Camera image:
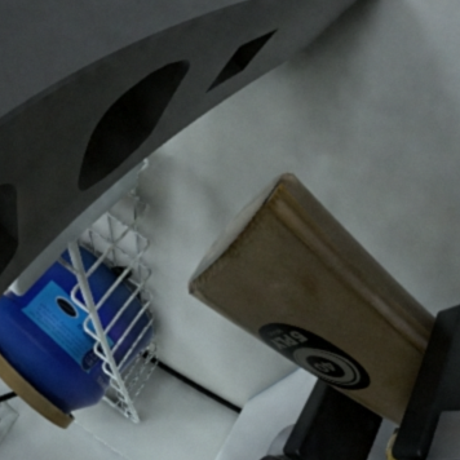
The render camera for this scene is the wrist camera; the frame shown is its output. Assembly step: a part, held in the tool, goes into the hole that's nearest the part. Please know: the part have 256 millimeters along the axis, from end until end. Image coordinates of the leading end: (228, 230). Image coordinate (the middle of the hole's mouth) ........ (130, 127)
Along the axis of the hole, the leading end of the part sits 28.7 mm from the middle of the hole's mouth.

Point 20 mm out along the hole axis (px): (199, 197)
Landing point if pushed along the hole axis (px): (128, 130)
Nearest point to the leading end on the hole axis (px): (231, 228)

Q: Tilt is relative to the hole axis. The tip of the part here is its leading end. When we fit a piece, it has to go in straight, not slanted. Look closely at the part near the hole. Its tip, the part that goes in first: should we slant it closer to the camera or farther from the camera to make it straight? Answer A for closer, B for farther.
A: B

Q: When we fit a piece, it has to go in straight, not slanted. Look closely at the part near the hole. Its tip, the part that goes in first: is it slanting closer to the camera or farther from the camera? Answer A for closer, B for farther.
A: A

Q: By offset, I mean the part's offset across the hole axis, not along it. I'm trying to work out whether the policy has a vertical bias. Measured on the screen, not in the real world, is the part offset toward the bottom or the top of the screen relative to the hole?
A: Bottom

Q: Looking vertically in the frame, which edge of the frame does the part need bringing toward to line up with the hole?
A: The top edge
